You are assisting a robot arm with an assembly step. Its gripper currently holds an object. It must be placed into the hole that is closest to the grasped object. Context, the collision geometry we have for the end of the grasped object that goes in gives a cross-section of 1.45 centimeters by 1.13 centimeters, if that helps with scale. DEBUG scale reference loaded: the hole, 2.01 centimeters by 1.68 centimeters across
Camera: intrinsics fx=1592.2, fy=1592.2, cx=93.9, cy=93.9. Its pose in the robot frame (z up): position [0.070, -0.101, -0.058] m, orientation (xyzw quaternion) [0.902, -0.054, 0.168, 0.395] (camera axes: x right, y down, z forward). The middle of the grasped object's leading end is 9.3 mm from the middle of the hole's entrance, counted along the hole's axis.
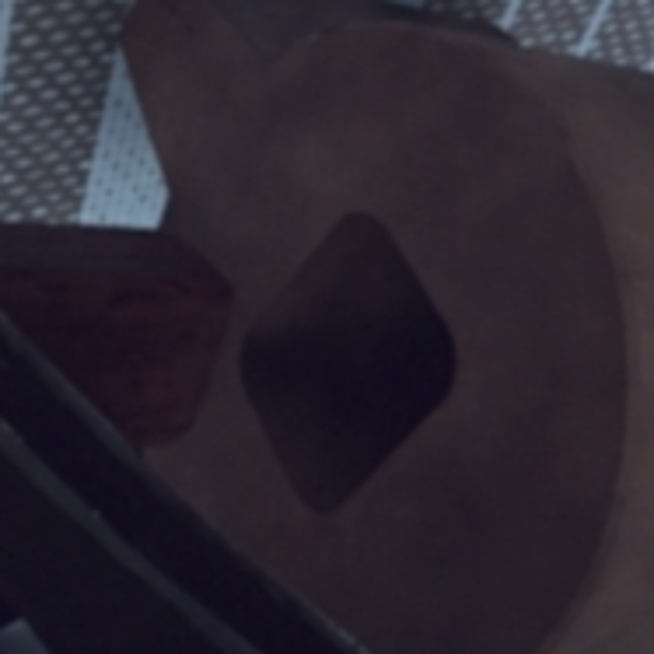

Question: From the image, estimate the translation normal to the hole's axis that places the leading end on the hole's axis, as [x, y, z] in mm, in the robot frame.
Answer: [2.1, 3.9, 5.6]
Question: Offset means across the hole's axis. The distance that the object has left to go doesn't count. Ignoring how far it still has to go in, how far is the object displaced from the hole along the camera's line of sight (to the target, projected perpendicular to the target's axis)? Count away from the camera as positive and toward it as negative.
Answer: +7 mm
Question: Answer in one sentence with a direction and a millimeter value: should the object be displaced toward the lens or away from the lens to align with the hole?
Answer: It should be displaced 7 mm toward the lens.
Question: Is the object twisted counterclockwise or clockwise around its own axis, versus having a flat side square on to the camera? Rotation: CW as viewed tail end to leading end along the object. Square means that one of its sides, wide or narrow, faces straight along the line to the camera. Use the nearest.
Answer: clockwise
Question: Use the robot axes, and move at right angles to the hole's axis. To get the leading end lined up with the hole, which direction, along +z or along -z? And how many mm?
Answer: 6 mm +z
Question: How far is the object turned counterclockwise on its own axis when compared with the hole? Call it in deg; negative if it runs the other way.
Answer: 21
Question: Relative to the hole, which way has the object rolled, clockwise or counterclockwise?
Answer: counterclockwise
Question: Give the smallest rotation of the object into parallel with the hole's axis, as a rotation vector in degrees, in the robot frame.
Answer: [0, -1, 0]
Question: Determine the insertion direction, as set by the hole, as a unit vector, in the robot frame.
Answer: [0.88, -0.47, 0.00]
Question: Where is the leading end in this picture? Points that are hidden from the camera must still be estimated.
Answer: [185, 336]
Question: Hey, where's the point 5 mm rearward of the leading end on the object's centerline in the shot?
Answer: [133, 335]
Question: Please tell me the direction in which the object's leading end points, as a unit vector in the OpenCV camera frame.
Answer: [0.81, 0.10, 0.58]
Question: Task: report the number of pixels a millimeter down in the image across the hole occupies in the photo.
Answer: 13.5
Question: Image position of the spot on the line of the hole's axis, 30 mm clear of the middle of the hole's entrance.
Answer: [2, 353]
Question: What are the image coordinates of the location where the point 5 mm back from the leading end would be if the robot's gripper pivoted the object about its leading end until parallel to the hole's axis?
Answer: [133, 334]
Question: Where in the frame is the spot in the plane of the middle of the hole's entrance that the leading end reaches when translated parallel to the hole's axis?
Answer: [277, 340]
